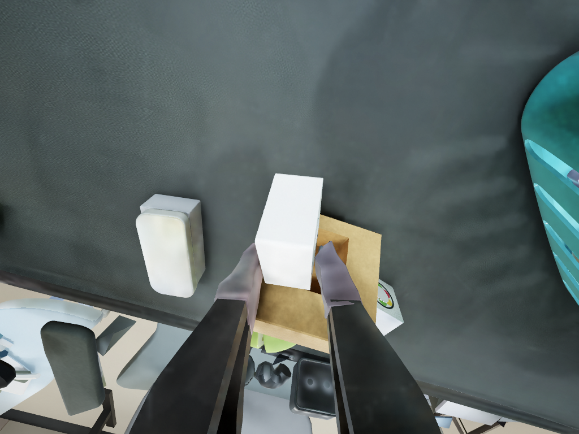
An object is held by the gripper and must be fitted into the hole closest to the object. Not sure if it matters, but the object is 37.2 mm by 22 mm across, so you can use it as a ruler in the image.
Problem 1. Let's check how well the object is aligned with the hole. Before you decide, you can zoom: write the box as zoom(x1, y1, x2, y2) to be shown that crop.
zoom(140, 140, 360, 360)
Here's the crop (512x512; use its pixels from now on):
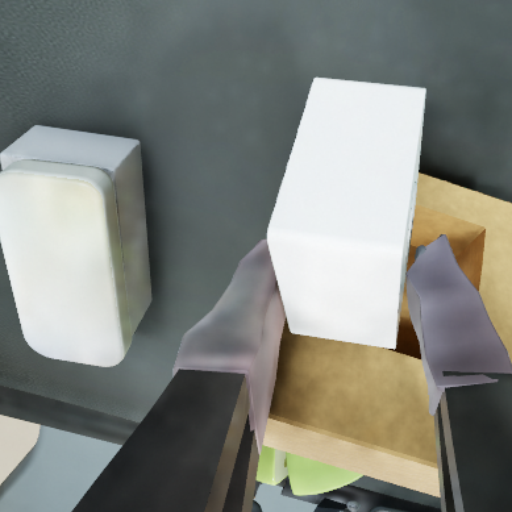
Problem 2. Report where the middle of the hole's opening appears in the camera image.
(433, 282)
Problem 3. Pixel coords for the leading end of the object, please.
(357, 263)
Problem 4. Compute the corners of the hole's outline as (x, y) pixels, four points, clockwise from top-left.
(404, 200), (487, 228), (467, 374), (371, 344)
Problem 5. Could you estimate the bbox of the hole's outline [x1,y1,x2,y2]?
[371, 200, 487, 374]
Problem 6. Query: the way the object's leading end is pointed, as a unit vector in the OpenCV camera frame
[0.03, 0.61, 0.79]
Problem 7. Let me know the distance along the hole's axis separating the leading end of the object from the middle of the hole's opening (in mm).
9.6 mm
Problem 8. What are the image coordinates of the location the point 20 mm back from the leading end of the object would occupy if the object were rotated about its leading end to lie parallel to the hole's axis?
(382, 226)
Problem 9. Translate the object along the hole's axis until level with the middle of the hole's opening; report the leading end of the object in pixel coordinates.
(348, 278)
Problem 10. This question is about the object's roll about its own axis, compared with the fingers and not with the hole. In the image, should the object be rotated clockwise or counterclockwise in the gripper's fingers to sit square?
counterclockwise
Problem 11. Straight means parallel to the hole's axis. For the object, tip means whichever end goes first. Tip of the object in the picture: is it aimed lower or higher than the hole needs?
lower
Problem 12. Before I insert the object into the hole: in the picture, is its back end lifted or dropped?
Lifted
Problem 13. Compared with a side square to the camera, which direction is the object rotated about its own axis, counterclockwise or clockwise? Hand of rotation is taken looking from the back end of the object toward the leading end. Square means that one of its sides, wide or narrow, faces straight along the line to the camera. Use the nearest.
Clockwise
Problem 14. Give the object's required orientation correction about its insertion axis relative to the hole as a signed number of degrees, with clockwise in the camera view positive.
3°
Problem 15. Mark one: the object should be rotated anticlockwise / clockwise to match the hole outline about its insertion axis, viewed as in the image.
clockwise
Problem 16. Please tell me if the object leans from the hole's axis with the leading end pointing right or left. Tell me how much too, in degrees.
Right, 14°
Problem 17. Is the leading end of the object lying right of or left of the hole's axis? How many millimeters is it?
Left, 21.0 mm
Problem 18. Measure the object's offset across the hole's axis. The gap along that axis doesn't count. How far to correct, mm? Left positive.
-21.0 mm
